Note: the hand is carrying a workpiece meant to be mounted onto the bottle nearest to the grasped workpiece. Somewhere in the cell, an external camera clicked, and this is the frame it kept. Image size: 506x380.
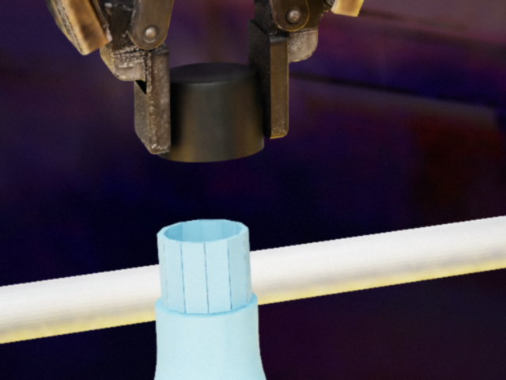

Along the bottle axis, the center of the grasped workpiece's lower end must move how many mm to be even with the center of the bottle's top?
28.8 mm
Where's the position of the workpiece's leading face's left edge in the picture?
(156, 153)
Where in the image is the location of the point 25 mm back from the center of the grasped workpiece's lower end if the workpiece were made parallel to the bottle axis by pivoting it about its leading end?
(206, 78)
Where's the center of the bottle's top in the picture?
(202, 230)
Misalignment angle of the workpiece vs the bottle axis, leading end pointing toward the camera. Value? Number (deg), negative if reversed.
-0.3
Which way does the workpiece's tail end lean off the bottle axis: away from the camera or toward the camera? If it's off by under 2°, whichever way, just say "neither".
neither
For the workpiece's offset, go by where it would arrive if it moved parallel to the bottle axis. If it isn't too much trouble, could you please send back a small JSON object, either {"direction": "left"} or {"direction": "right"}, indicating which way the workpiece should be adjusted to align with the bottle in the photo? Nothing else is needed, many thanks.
{"direction": "left"}
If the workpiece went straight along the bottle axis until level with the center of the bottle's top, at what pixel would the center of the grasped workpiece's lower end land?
(215, 229)
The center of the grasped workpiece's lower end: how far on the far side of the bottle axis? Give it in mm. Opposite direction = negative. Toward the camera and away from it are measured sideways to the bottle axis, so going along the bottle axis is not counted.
0.9
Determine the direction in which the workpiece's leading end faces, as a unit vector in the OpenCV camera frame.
[0.06, 0.97, 0.25]
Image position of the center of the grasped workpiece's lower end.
(210, 149)
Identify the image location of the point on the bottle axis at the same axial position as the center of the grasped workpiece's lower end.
(197, 150)
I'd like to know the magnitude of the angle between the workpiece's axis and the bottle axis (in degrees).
0.7°
